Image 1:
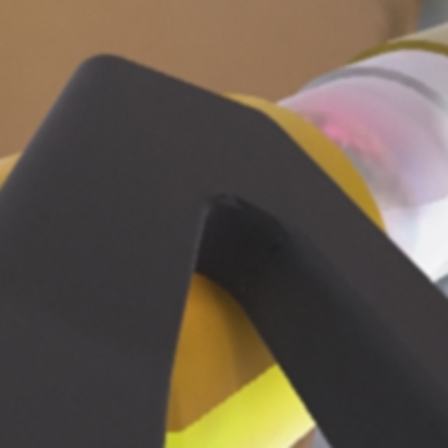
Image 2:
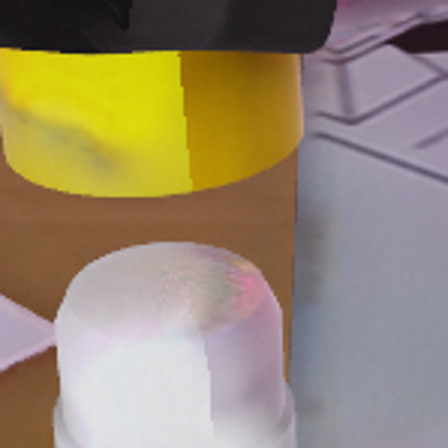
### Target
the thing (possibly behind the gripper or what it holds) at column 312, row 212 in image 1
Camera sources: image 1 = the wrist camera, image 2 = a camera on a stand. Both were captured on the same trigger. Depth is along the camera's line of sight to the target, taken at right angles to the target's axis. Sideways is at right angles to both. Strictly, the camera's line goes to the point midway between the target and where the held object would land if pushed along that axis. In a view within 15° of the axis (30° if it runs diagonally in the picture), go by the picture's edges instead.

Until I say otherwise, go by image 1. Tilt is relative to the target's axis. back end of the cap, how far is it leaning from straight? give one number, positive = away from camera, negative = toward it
+4°

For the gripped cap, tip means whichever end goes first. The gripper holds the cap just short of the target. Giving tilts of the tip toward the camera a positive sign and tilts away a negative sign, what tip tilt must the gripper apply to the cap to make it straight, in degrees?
-4°
